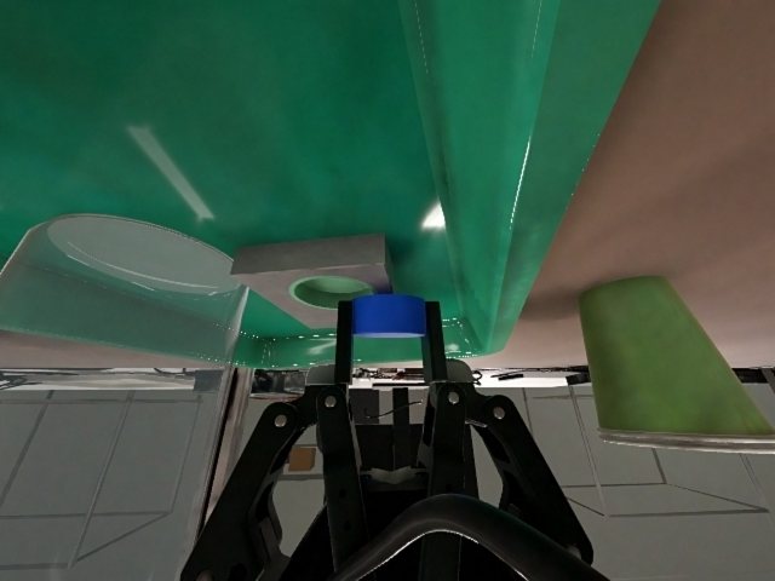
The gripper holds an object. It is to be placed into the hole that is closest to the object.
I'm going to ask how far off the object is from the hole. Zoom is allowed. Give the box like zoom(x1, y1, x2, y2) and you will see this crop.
zoom(100, 190, 450, 540)
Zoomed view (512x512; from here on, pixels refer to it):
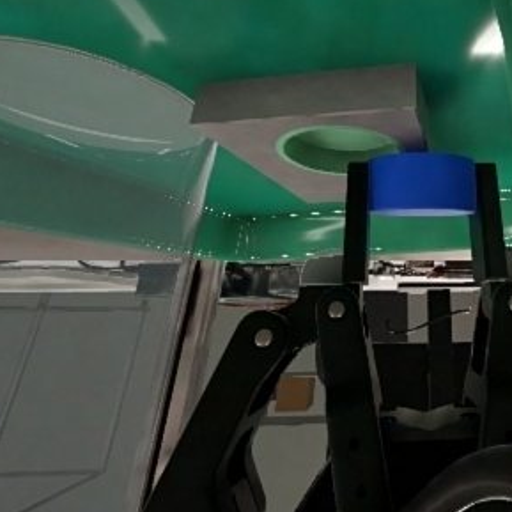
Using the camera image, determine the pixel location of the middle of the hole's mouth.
(342, 154)
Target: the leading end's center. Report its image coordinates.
(420, 164)
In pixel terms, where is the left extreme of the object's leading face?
(366, 163)
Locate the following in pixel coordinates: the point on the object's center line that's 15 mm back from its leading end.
(421, 207)
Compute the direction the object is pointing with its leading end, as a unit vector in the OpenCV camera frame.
[0.00, -0.97, 0.23]
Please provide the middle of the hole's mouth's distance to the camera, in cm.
14.2 cm
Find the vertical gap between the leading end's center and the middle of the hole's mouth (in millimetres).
5 mm
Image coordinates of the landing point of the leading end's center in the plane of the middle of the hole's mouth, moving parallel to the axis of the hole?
(420, 150)
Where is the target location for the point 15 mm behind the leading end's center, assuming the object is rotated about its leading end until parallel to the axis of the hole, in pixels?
(421, 205)
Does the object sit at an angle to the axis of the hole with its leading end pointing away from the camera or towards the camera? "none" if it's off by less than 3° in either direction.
towards
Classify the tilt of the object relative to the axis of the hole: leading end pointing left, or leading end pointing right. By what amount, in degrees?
left, 0.5°
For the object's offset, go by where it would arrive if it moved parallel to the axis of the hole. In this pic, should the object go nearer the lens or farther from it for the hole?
Farther
